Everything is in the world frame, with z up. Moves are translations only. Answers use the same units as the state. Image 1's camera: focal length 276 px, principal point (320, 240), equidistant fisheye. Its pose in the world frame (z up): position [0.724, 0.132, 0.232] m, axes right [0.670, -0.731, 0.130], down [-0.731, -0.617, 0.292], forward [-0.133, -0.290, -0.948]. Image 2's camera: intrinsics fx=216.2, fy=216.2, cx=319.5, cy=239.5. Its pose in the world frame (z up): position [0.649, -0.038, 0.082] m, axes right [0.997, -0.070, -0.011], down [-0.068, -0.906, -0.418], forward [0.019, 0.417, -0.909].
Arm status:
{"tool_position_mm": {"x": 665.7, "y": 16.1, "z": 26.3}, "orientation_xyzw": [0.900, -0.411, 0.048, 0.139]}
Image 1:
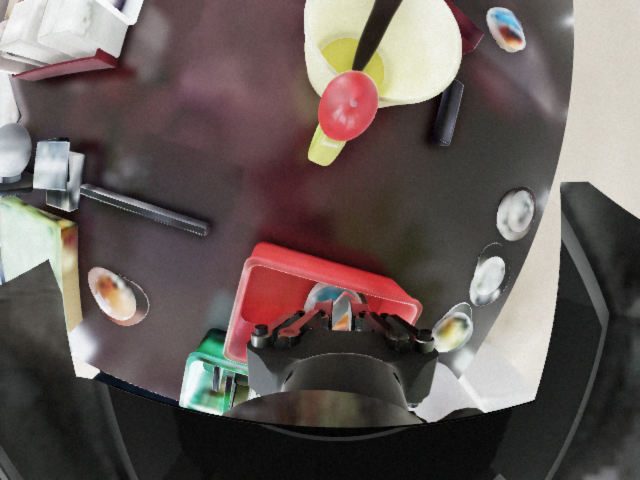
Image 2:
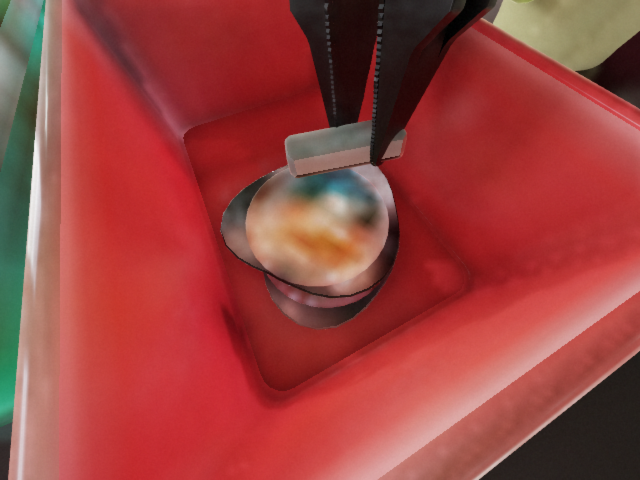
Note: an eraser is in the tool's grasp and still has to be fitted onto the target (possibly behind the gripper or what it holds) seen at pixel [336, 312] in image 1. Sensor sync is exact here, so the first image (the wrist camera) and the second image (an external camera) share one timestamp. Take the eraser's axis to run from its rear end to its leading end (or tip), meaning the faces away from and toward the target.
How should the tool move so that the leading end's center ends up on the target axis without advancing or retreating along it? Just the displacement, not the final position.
{"x": -9.1, "y": -10.9, "z": 0.0}
